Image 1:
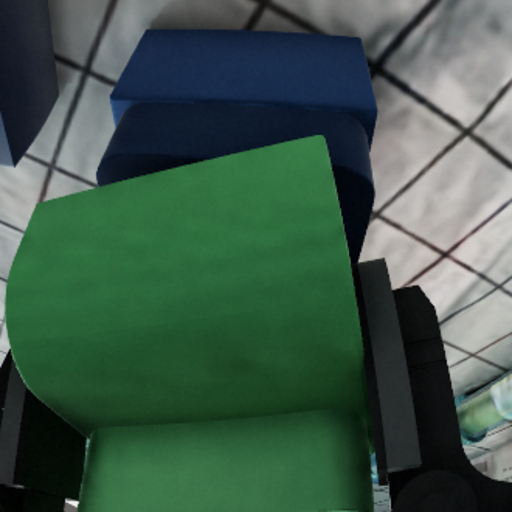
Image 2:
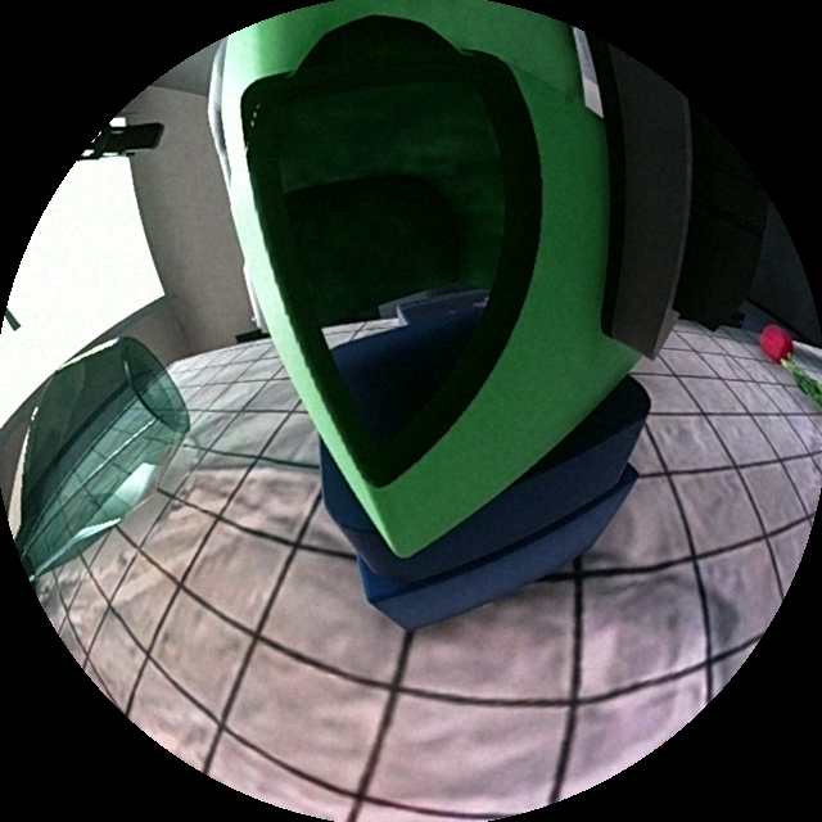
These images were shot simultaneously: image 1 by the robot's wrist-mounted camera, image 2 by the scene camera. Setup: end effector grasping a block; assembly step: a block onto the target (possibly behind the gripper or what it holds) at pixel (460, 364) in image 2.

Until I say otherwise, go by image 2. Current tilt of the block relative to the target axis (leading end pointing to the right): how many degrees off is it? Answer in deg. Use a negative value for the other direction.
-4

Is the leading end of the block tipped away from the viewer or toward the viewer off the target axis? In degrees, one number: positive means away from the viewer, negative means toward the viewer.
4

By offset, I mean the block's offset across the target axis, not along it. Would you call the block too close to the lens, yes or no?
No

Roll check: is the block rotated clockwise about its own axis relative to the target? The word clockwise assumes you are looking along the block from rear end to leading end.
no

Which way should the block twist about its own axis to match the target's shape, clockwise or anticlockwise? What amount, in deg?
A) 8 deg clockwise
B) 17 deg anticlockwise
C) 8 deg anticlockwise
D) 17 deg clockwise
D
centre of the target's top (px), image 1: (232, 256)
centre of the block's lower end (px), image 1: (214, 269)
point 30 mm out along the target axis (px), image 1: (215, 369)
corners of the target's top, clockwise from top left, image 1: (86, 151), (384, 169), (338, 333), (130, 313)
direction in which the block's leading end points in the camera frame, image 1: [0.08, -0.71, 0.70]
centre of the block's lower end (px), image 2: (449, 341)
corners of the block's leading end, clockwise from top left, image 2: (274, 344), (460, 279), (642, 357), (401, 563)
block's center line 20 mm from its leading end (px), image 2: (444, 244)
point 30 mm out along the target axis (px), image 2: (441, 211)
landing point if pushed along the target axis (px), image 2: (450, 357)
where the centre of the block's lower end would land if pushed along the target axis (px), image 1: (217, 256)

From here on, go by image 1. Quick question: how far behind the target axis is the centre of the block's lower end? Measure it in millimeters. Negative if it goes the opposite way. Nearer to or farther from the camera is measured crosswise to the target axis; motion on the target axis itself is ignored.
0.9

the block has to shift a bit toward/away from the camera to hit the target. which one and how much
toward, 0.9 mm
